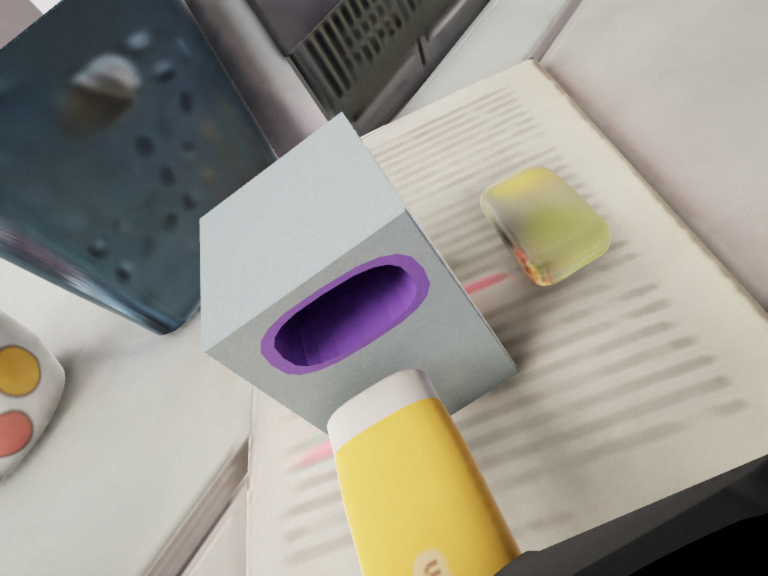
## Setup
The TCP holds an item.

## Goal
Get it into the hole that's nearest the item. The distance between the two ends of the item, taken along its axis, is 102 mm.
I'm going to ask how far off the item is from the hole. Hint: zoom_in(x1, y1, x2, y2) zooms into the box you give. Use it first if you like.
zoom_in(140, 126, 590, 576)
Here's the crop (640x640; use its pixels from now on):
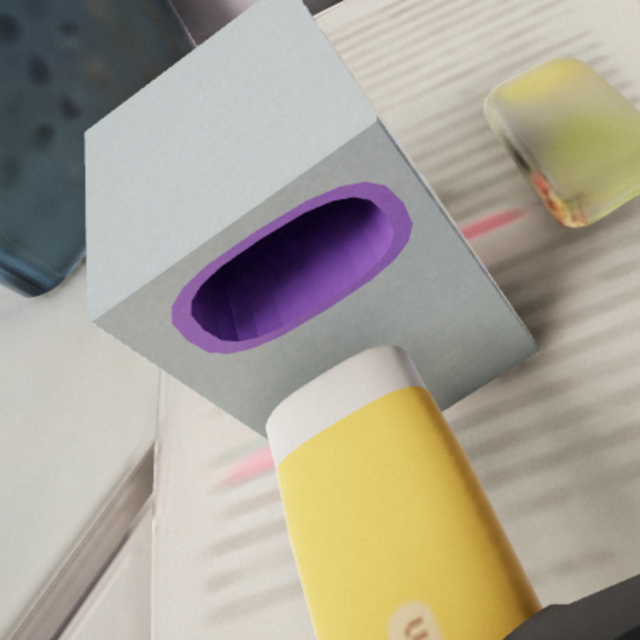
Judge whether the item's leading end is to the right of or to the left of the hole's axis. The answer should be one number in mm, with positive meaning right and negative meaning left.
0.4
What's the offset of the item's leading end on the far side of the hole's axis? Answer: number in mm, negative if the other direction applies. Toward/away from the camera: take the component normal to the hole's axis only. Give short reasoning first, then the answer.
Leading end at (335, 386), hole at (293, 273)
Gap along the axis ≈ 7.6 mm
Pushed straight in, it lands at (323, 351)
Its miss has a component of 84.1 px to the far side
Scale that way ≈ 4.35 px/mm
Offset = 84.1 / 4.35 = 19.3 mm
Answer: 19.3
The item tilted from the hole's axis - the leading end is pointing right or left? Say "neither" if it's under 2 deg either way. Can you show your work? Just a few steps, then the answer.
Leading end at (335, 386)
30 mm back along its center line: (405, 569)
If it were straight, that would be at (399, 564)
The difference has a component of 4.5 px right
At about 7.78 px/mm, that's 4.5 / 7.78 = 0.6 mm
Its rear end leans asin(0.6 / 30) = 1° that way, so its leading end points left
Answer: neither
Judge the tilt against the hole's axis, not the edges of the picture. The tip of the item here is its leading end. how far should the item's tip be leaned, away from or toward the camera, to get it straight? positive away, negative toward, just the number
+4°
